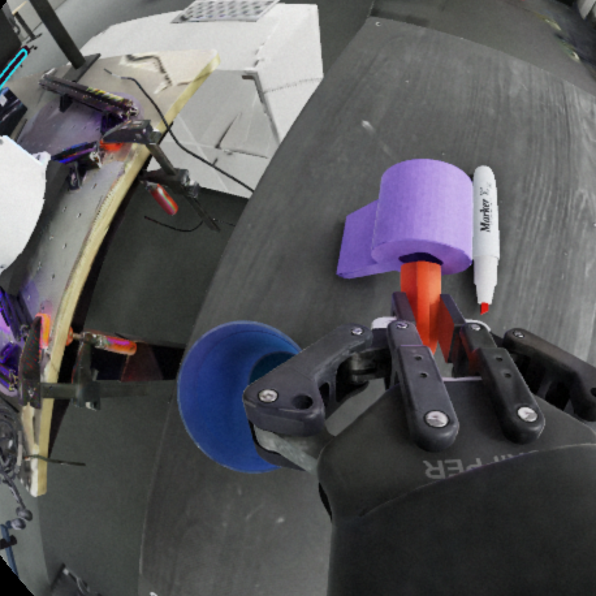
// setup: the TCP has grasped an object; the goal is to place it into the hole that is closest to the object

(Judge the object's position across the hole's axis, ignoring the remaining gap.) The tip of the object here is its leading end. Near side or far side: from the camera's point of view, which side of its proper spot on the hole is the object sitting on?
Far side
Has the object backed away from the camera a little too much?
Yes
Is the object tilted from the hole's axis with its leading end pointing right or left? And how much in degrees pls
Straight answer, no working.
Left, 6°
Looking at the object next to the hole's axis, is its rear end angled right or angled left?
Right
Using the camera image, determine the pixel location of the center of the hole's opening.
(420, 260)
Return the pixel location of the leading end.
(420, 265)
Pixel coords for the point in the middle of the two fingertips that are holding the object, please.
(420, 308)
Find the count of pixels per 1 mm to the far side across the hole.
0.6
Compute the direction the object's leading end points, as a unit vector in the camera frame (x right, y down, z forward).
[0.04, -0.96, 0.26]
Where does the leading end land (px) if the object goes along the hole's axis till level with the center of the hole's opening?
(420, 263)
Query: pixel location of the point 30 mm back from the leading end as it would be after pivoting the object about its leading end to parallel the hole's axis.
(415, 318)
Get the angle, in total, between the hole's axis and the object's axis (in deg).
6°
